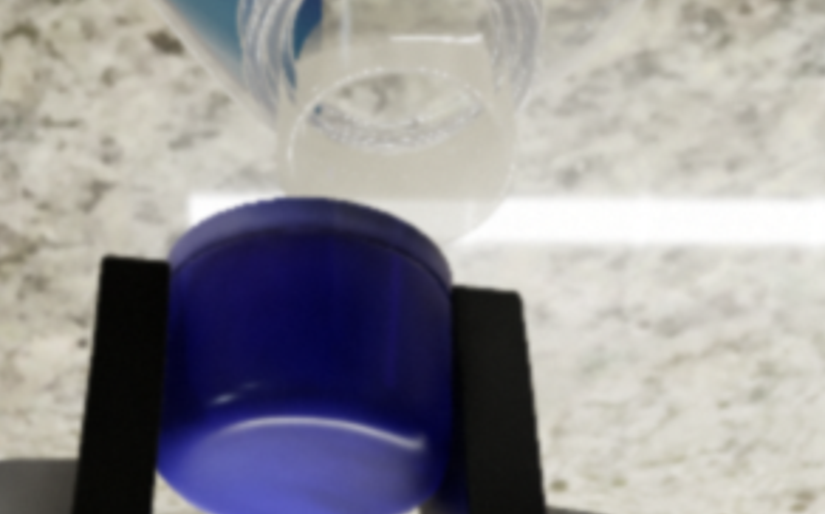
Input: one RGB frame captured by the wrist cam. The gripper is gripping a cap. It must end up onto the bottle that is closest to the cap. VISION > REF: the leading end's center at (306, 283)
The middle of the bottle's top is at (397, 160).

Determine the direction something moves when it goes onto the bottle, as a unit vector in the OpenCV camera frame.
[0.04, -0.65, 0.76]
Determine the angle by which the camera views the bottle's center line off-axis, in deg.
36.3
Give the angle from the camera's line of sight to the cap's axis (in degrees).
55.3
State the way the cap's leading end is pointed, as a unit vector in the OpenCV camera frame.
[0.05, -0.82, 0.57]
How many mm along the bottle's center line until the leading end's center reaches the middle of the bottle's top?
6 mm
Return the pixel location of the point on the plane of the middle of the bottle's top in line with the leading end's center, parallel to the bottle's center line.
(307, 245)
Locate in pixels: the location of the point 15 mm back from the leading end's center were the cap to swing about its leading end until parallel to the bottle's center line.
(304, 382)
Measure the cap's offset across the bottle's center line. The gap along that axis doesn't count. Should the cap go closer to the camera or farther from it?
Closer
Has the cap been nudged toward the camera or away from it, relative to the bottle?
Away from it
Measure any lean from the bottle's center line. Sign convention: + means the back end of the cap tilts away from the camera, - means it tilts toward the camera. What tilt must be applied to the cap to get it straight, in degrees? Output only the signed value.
-14.7
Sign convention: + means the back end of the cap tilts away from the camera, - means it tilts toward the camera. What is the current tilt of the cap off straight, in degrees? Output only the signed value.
+14.7
